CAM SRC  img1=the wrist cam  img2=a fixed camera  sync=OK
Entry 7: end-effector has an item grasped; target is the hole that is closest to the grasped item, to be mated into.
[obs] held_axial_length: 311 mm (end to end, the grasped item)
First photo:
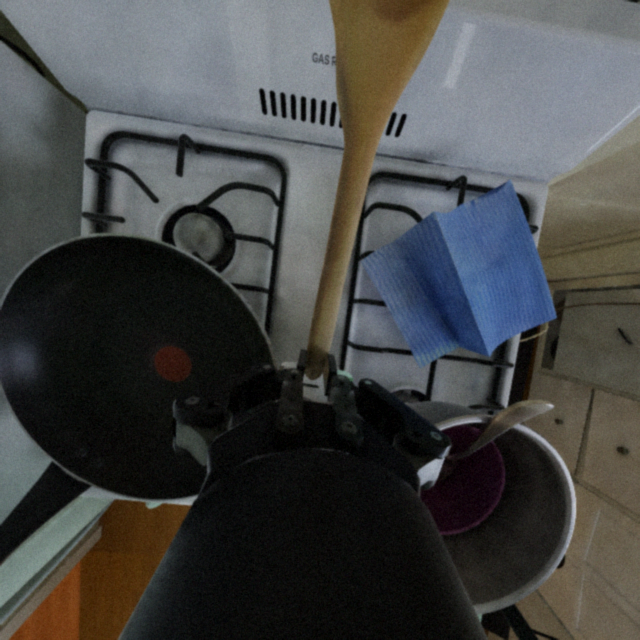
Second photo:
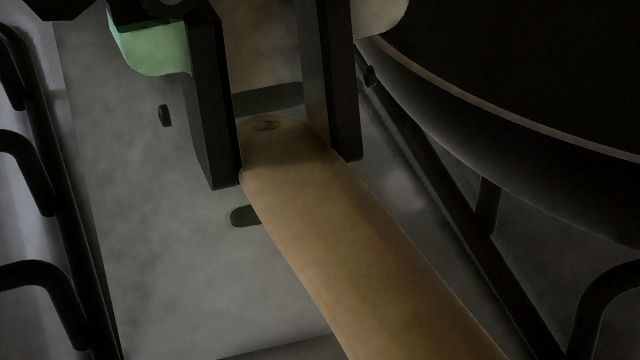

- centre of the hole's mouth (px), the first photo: (308, 385)
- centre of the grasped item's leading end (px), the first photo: (312, 378)
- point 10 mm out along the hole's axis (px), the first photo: (310, 375)
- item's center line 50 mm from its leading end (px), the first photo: (320, 333)
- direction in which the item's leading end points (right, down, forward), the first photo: [-0.17, 0.90, 0.41]
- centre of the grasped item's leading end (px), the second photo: (259, 127)
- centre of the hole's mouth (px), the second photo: (263, 100)
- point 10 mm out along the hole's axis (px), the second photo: (273, 126)
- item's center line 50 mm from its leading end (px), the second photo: (312, 196)
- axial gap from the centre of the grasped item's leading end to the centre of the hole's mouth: 7 mm
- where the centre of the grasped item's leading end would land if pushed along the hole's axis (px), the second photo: (252, 109)
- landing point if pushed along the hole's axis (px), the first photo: (310, 384)

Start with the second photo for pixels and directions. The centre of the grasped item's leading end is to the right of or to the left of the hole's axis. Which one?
left

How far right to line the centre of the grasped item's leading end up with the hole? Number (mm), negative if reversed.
+3

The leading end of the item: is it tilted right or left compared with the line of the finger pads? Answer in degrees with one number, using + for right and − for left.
0

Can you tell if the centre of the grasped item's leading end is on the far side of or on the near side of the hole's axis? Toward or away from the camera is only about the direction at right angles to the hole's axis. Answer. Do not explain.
far side

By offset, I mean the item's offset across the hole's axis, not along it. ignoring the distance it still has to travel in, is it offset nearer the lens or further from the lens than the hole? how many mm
further from the lens, 1 mm

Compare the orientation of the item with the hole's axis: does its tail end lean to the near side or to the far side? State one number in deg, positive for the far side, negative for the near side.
-20
